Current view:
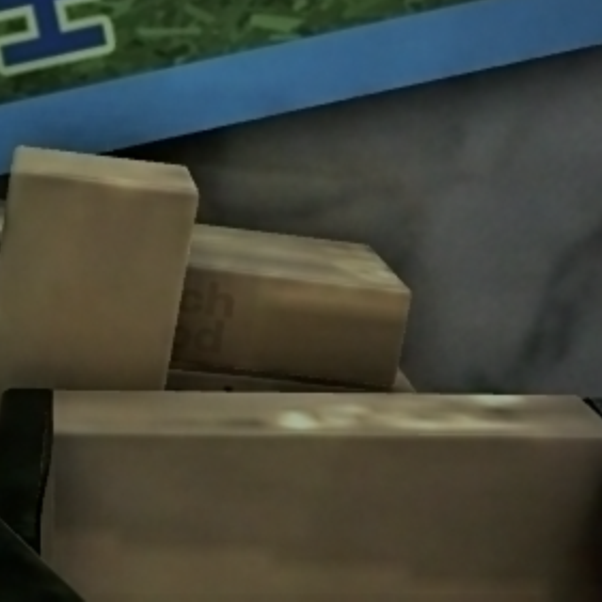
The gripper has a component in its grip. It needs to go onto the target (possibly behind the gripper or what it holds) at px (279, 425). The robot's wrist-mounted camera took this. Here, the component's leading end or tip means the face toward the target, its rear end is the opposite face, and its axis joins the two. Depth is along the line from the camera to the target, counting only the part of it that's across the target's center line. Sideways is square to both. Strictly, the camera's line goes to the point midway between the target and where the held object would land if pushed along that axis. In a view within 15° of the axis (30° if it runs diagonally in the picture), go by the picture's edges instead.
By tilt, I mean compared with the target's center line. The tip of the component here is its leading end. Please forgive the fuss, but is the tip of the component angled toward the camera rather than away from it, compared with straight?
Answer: No
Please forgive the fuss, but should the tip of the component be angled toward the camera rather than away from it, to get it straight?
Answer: Yes
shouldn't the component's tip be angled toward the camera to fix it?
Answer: yes
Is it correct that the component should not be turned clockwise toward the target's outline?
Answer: No
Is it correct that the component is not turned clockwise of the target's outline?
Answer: Yes
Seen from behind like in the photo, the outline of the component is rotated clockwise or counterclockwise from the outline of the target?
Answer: counterclockwise
